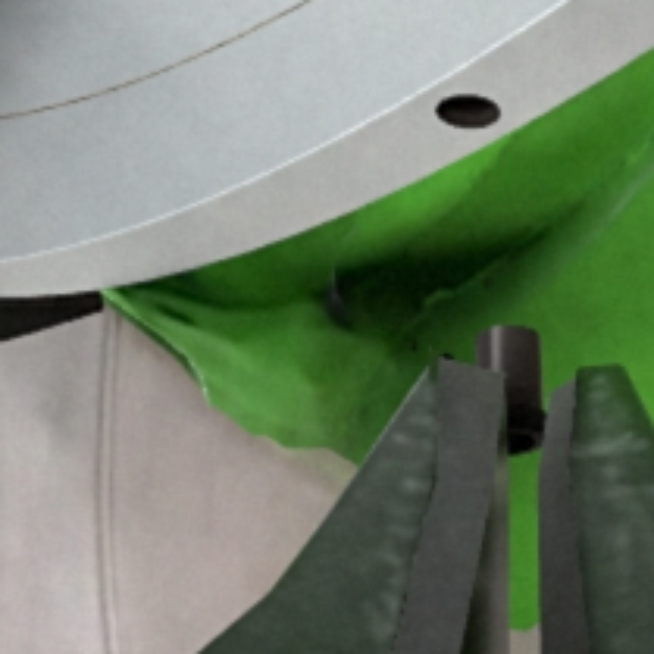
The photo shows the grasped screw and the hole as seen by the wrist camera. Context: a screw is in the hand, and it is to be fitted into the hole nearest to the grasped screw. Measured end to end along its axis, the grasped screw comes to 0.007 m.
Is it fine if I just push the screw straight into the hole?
Not yet. Tilt the screw's rear end 5 degrees left, pivoting on its leading end. Move the screw 3.5 mm left and 1.4 mm closer to the camera. Then guide it straight in.
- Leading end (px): (508,339)
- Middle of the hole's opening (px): (468,111)
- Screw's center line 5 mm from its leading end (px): (510,412)
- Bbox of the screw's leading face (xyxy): [475, 325, 540, 354]
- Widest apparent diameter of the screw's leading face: 65 px
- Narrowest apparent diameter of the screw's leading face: 29 px
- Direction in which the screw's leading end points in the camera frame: [-0.04, -0.81, 0.59]
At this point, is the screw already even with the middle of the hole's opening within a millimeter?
No
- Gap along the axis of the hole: 16.0 mm
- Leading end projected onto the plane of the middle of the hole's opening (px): (519,125)
